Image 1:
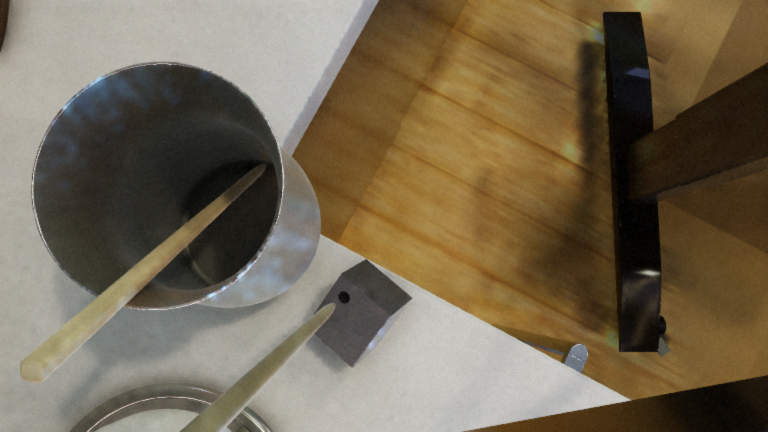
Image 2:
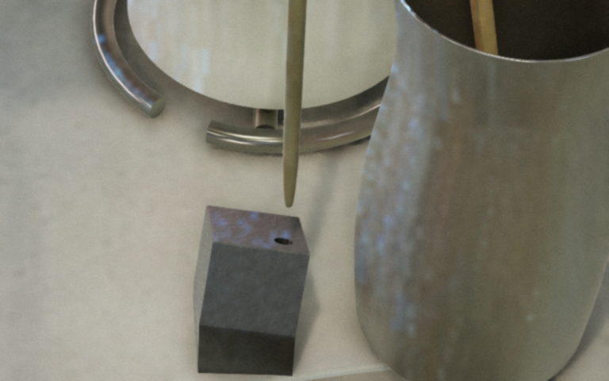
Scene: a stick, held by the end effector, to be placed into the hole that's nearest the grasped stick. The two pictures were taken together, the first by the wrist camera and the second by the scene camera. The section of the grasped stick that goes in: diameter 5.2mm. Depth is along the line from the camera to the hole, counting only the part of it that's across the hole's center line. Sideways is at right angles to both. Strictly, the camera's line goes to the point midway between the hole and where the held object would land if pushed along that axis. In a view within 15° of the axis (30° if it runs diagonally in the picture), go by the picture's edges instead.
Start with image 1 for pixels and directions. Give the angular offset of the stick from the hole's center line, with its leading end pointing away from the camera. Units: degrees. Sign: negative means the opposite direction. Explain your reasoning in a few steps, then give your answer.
If it were straight, the stick would be seen about 34° from end-on
It's seen about 14° from end-on
Its rear end leans 34 - 14 = 20° towards the camera, so its leading end points away from the camera
Answer: 20
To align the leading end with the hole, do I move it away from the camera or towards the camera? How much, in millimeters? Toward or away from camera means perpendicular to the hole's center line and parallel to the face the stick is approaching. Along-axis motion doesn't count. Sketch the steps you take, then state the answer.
Image 1: leading end at (333, 305), hole at (344, 297)
Image 2: leading end at (288, 206), hole at (283, 241)
Let g be the gap along the axis, d the offset away from image 1's camera, and s the offset downward in image 1
s ≈ 0.2 mm
In image 1 it looks 6.4 mm out along the axis: 0.54 g + 0.84 d = 6.4
In image 2 it looks 11.6 mm out along the axis: 0.95 g + 0.31 d + 0.06 s = 11.6
Solving: g = 12.3 mm, d = -0.3 mm
Answer: Away, 0.3 mm
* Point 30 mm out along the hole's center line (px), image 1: (314, 317)
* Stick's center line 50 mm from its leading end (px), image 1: (311, 325)
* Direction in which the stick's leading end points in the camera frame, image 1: [0.09, -0.03, 1.00]
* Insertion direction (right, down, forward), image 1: [0.40, -0.19, 0.90]
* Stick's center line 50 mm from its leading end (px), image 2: (294, 79)
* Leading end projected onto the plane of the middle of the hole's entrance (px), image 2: (282, 241)
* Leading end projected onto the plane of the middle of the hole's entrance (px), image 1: (344, 297)
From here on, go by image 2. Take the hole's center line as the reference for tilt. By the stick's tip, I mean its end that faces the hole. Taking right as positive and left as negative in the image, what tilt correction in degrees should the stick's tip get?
-6°
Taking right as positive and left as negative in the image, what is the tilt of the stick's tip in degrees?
6°
